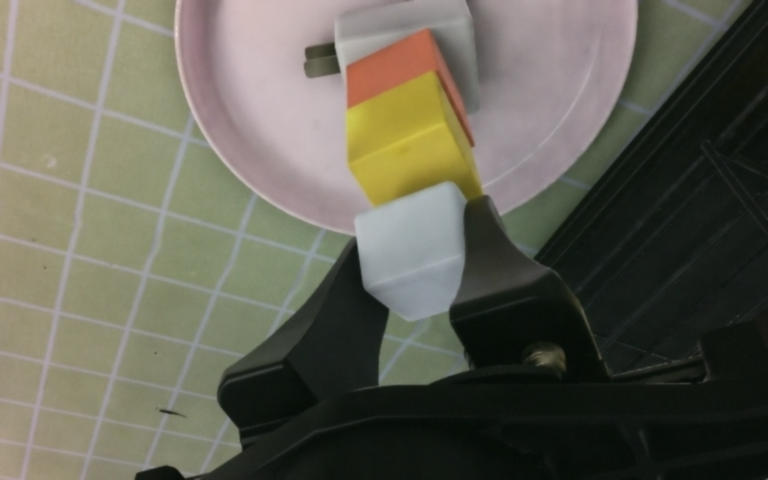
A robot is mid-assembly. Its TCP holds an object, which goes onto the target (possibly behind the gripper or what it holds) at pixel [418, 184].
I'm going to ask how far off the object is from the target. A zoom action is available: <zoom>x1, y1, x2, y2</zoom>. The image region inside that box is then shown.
<zoom>280, 60, 540, 320</zoom>
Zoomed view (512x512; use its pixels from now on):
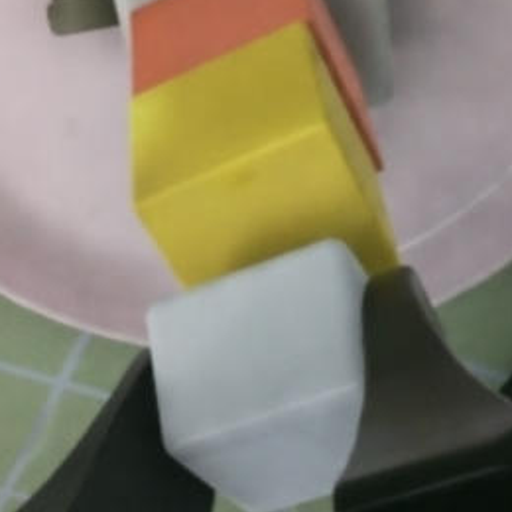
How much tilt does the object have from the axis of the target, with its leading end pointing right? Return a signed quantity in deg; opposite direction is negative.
-1.7
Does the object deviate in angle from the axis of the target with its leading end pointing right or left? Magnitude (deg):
Left, 1.7°
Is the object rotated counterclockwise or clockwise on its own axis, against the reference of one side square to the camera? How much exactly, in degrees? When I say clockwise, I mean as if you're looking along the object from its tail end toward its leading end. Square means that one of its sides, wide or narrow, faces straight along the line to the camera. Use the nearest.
Counterclockwise, 16.3°
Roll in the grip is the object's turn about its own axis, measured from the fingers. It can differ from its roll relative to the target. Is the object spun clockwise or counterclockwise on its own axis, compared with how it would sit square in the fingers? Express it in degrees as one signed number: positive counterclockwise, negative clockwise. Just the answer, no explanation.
0.1
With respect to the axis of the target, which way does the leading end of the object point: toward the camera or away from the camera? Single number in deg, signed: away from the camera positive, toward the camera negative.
-21.7
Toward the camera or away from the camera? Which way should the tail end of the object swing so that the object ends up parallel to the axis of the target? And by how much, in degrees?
Toward, 21.7°
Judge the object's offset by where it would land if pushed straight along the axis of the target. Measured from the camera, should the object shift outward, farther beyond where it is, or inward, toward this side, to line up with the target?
Inward
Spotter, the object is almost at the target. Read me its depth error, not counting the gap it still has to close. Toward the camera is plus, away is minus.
-6 mm
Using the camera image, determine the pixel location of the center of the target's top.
(272, 245)
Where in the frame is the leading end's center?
(278, 309)
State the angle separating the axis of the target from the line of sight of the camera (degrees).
36.4°
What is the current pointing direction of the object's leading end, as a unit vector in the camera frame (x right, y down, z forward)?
[-0.14, -0.87, 0.47]
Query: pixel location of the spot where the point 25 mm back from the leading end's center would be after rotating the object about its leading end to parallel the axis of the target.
(294, 417)
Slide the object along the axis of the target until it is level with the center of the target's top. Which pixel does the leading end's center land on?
(273, 274)
